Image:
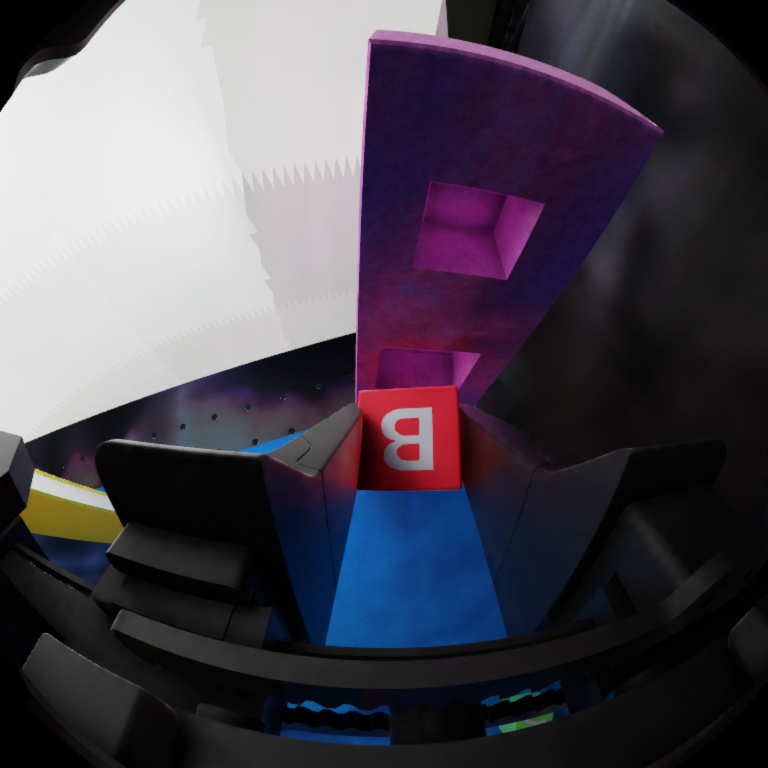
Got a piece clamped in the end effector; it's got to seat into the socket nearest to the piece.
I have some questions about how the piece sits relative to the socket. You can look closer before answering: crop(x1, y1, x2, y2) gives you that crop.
crop(320, 280, 540, 500)
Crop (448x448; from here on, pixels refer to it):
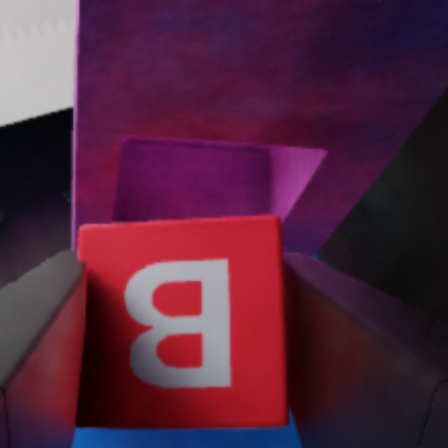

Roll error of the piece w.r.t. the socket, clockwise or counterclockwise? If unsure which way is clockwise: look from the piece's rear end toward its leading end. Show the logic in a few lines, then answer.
Across its leading end, its midline runs from (102,250) to (280,241)
Matched to the socket, that would run from (99,243) to (277,248)
So it's rolled about 16° counterclockwise
Answer: counterclockwise

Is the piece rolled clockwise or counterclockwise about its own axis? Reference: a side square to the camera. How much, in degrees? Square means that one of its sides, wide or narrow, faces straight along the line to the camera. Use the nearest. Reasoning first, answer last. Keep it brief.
Across its leading end, its midline runs from (102,250) to (280,241)
Square to the camera, that would run from (100,247) to (280,244)
So it's rolled about 7° counterclockwise
Answer: counterclockwise, 7 deg

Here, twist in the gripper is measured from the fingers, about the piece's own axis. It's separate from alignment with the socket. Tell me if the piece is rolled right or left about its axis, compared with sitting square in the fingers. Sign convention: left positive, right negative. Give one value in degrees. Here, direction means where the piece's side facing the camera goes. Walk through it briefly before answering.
Across its leading end, its midline runs from (102,250) to (280,241)
Square in the fingers, that would run from (99,244) to (278,246)
So it's rolled about 13° left
Answer: 13

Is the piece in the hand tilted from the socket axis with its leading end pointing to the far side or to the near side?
near side

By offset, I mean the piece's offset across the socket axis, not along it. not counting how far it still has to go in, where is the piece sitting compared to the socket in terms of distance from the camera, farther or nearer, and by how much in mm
farther, 1.5 mm

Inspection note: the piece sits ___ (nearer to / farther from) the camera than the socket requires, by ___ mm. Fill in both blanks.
Farther from, 1.5 mm

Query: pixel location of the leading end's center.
(190,245)

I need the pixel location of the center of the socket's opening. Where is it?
(210,190)

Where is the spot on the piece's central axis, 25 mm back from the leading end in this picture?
(191,399)

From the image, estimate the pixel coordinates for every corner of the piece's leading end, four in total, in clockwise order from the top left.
(77,223), (281,212), (280,263), (121,270)

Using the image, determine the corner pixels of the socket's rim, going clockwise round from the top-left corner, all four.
(123,134), (328,149), (275,233), (111,224)

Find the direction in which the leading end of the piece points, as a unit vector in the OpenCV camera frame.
[0.01, -0.95, 0.32]

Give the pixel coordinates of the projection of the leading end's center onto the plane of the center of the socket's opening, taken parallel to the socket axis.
(189,195)

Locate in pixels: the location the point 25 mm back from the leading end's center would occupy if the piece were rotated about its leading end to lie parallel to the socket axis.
(190,396)

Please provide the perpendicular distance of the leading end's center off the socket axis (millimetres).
3.8 mm
